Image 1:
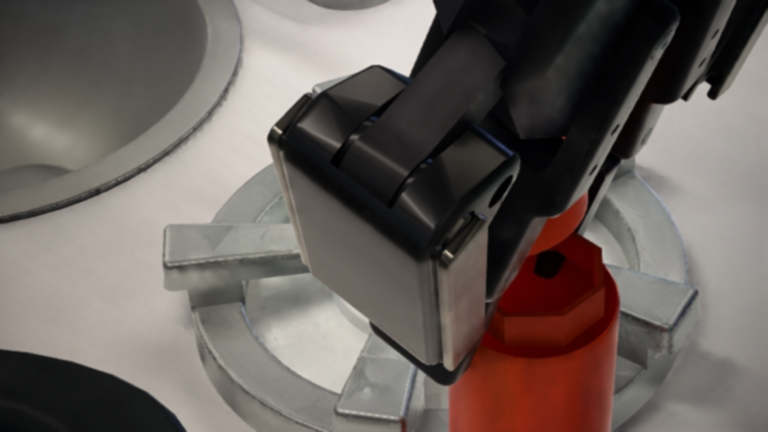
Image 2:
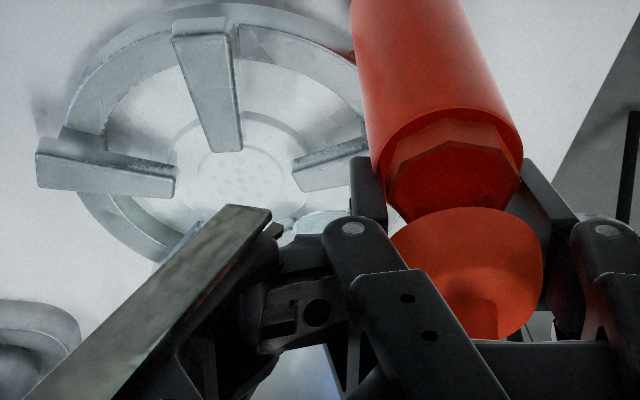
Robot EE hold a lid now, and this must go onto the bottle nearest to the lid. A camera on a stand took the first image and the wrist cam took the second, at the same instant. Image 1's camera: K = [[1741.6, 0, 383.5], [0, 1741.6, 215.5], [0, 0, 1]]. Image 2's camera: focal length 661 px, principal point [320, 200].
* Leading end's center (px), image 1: [495, 199]
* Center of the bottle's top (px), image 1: [532, 268]
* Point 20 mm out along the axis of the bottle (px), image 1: [532, 189]
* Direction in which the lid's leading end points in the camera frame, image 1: [0.06, 0.75, 0.66]
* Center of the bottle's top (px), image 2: [452, 190]
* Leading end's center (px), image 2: [456, 263]
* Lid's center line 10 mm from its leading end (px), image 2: [464, 300]
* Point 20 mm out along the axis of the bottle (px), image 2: [466, 259]
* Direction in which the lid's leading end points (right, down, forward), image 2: [-0.01, -0.70, 0.71]
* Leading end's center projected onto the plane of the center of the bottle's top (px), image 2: [448, 216]
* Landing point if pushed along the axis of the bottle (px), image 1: [497, 253]
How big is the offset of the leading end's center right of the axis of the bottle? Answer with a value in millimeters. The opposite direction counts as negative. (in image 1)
-7.0
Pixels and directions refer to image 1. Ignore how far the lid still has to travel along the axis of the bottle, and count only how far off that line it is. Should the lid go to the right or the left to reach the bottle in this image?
The right
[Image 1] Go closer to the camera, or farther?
Closer.
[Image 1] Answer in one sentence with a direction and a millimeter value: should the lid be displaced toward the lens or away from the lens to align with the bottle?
It should be displaced 4.4 mm toward the lens.
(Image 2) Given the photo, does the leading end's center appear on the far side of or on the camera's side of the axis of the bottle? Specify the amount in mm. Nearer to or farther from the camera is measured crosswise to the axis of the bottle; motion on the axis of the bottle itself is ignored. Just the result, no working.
8.0 mm to the far side
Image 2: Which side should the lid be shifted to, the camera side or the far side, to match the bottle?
The camera side, 8.0 mm.
